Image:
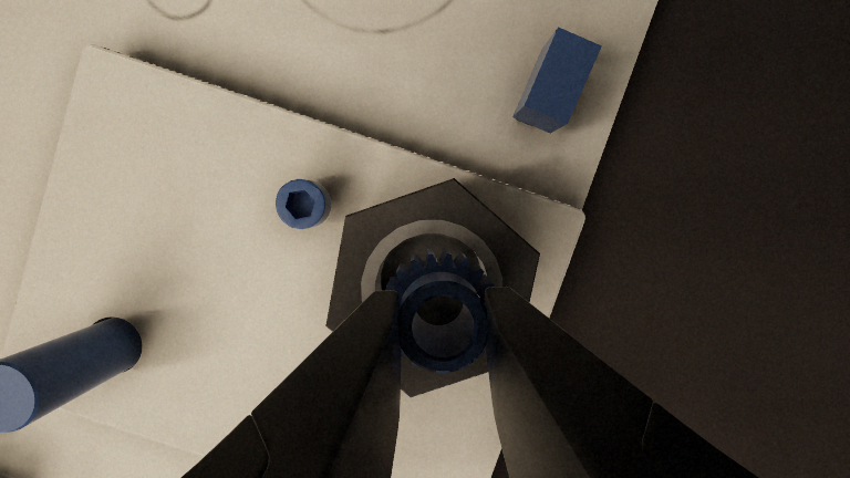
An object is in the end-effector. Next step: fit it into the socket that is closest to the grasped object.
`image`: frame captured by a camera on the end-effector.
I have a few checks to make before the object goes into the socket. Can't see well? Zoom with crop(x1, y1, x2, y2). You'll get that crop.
crop(340, 200, 560, 420)
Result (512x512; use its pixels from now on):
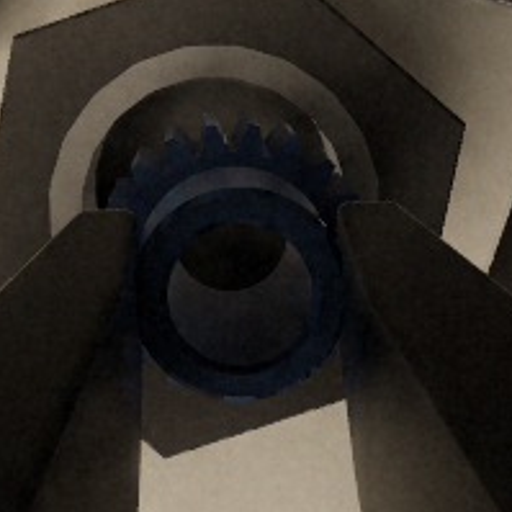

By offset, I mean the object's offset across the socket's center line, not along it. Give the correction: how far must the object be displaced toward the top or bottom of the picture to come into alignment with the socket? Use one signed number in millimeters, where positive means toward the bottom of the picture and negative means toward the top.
-1.9 mm

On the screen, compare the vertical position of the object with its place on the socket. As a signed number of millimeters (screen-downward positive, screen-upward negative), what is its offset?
+1.9 mm

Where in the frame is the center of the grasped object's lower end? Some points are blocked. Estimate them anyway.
[229, 234]

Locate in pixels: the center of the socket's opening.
[214, 210]

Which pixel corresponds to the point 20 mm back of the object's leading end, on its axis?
[240, 294]

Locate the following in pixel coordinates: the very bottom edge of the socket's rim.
[214, 340]

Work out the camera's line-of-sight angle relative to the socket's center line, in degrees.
11.1°

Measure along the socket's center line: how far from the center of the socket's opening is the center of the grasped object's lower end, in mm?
Can't tell exactly from nearly end-on: about 0 to 6 mm. A look from the side would settle it.

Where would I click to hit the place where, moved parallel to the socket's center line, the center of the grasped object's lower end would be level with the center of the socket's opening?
[229, 230]
